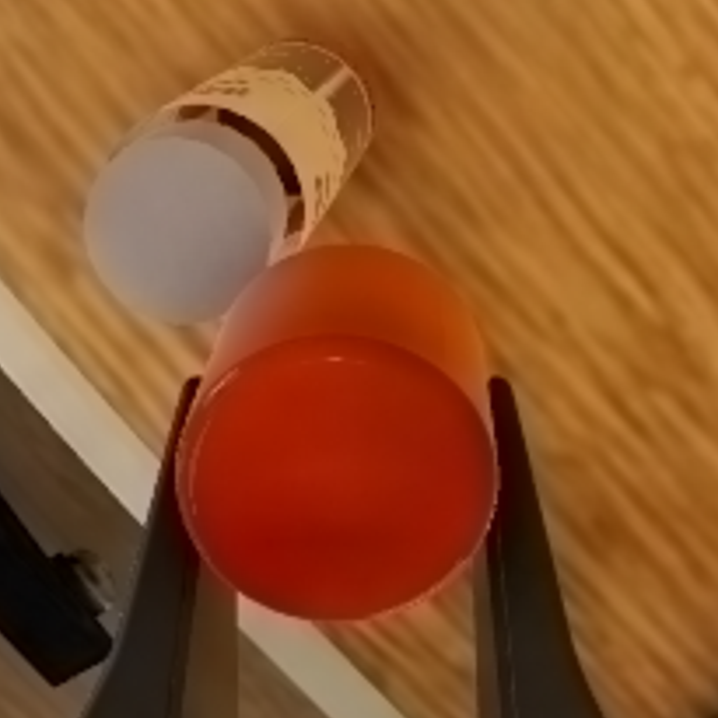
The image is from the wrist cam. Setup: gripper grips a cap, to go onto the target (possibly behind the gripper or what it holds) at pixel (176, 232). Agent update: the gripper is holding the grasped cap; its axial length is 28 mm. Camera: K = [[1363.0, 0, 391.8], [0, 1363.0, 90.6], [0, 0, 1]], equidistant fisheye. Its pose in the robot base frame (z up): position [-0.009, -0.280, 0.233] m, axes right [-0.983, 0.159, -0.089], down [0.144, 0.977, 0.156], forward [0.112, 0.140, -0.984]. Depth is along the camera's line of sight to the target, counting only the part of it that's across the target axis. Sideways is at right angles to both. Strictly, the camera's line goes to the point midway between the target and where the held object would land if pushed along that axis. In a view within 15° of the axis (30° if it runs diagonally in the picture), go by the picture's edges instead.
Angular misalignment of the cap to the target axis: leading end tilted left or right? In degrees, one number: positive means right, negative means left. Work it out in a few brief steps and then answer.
Leading end at [349, 371]
20 mm back along its center line: [344, 455]
If it were straight, that would be at [321, 453]
The difference has a component of 20.6 px right
At about 11.63 px/mm, that's 20.6 / 11.63 = 1.8 mm
Its rear end leans asin(1.8 / 20) = 5° that way, so its leading end points left
=> -5
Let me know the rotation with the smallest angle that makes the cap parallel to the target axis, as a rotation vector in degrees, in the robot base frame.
[1, 5, 0]
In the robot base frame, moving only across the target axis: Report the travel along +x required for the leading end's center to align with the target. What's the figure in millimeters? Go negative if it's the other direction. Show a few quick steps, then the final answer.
Move right ≈ -23.2 mm, along [-0.76, 0.65, 0.00]
Move farther from the camera ≈ 3.4 mm, along [0.65, 0.76, 0.00]
x: -23.2 × -0.76 + 3.4 × 0.65 = 19.8 mm
=> 19.8
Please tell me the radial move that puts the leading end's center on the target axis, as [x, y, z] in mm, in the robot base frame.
[19.9, -12.4, 0.0]
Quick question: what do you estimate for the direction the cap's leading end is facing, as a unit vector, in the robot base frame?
[0.09, -0.03, -1.00]
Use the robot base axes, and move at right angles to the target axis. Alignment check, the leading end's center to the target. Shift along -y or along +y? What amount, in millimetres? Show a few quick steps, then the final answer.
Move right ≈ -23.2 mm, along [-0.76, 0.65, 0.00]
Move farther from the camera ≈ 3.4 mm, along [0.65, 0.76, 0.00]
y: -23.2 × 0.65 + 3.4 × 0.76 = -12.5 mm
=> 12.5 mm -y
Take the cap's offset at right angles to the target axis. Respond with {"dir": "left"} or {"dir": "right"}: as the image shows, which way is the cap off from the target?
{"dir": "right"}
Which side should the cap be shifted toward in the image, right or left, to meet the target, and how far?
Left, 23.2 mm
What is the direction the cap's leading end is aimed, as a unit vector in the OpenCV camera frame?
[-0.01, -0.17, 0.99]
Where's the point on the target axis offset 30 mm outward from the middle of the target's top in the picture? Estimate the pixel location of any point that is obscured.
[97, 315]
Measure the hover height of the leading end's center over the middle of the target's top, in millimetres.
17.6
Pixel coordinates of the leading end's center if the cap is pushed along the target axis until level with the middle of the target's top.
[368, 315]
